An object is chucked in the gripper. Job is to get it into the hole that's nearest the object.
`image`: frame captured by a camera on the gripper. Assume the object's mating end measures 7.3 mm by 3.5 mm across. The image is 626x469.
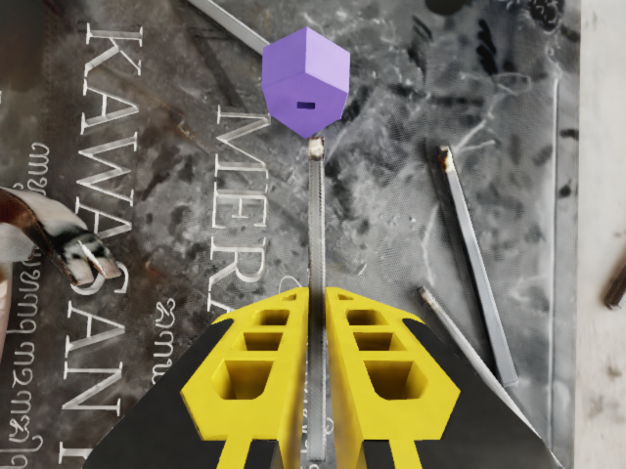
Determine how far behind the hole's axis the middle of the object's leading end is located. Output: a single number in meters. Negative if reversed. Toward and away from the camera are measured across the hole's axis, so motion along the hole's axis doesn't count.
-0.0033
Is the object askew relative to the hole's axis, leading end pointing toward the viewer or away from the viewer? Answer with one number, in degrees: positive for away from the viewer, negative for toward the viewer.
+1
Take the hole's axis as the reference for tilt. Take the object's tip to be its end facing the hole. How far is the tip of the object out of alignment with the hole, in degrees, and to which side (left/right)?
2 degrees, left
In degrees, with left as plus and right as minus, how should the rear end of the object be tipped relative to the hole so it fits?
+2°
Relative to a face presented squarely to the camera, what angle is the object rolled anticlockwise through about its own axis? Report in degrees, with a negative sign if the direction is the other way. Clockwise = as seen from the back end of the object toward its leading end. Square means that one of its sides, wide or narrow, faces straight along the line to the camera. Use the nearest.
-1
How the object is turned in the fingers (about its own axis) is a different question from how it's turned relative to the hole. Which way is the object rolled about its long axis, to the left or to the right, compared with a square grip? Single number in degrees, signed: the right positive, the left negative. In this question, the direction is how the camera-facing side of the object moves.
+1
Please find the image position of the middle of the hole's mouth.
(305, 105)
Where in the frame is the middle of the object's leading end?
(316, 137)
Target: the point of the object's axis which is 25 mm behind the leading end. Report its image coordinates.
(316, 193)
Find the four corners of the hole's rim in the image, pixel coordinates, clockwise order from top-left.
(295, 101), (315, 102), (314, 109), (295, 108)
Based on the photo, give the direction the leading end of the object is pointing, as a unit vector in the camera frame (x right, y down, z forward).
[0.00, -1.00, 0.04]
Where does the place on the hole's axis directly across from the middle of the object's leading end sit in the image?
(304, 139)
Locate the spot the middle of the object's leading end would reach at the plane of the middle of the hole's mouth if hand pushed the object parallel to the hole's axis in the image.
(317, 101)
